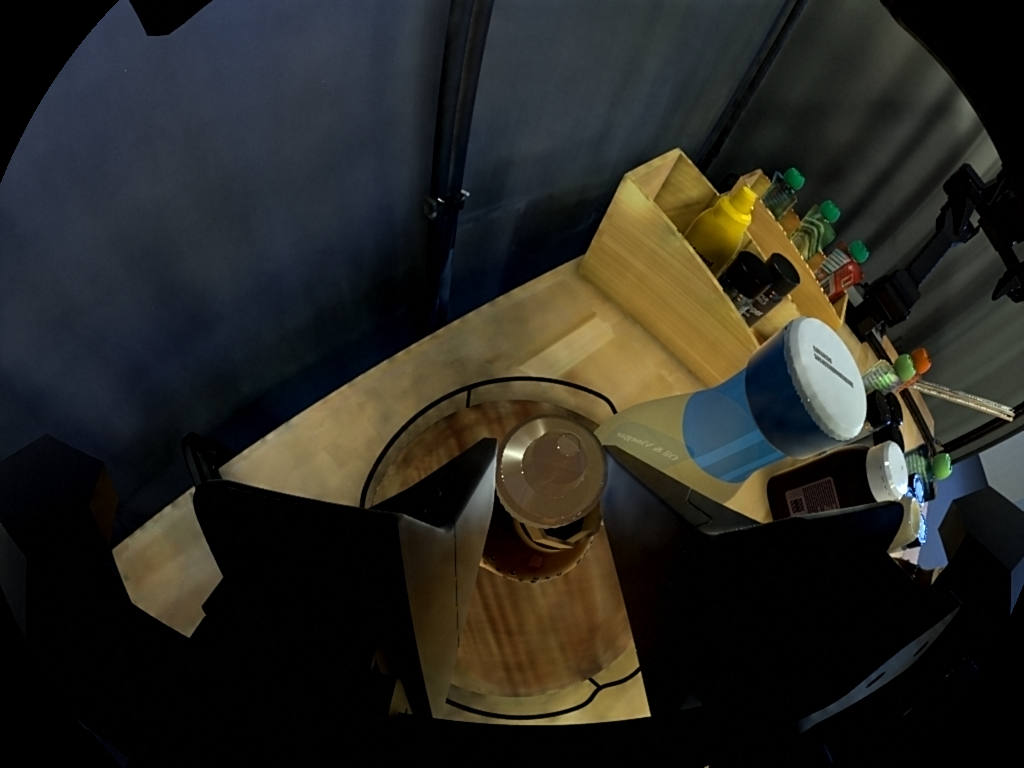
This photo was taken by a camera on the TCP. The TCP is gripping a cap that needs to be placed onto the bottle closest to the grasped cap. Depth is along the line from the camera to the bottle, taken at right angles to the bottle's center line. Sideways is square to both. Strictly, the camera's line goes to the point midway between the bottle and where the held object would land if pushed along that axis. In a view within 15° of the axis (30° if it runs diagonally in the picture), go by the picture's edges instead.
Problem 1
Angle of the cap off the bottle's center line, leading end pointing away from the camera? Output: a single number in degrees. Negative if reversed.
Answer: +8.7
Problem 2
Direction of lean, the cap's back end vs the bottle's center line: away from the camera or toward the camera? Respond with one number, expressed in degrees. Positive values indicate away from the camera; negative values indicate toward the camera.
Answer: -8.7
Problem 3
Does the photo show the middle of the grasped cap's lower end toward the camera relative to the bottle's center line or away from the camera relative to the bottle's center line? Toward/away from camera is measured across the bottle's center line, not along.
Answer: toward
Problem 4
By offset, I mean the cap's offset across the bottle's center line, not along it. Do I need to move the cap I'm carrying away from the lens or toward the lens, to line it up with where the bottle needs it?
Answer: I need to move it away from the lens.
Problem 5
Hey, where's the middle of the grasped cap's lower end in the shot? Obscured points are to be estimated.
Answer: [545, 478]
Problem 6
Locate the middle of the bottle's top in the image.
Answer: [568, 507]
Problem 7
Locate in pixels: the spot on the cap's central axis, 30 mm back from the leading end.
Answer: [561, 454]
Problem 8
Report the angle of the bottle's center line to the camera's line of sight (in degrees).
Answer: 20.5°
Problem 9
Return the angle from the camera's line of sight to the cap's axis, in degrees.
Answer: 12.1°
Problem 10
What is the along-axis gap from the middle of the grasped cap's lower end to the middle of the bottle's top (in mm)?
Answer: 2.8 mm
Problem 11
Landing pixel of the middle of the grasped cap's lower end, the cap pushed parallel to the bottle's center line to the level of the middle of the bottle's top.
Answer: [543, 479]
